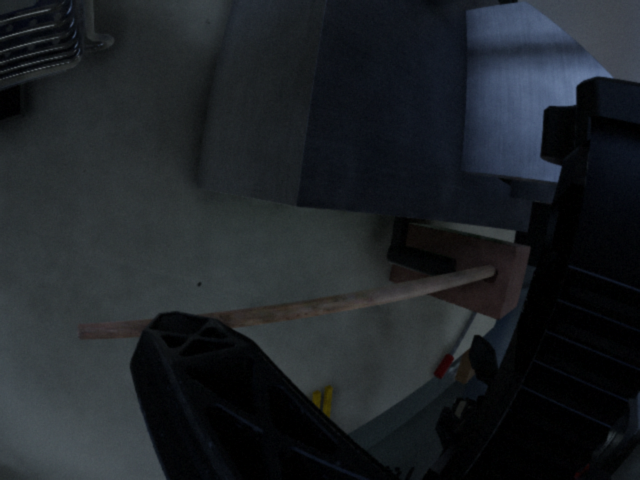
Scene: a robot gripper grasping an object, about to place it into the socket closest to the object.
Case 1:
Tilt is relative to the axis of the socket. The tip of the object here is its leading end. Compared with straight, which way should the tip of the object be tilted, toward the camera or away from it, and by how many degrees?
Away from the camera, 5°
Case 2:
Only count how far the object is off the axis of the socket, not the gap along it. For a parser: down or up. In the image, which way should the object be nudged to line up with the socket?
down
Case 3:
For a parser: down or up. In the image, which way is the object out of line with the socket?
up
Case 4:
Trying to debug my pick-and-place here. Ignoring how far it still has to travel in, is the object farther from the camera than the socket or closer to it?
Closer
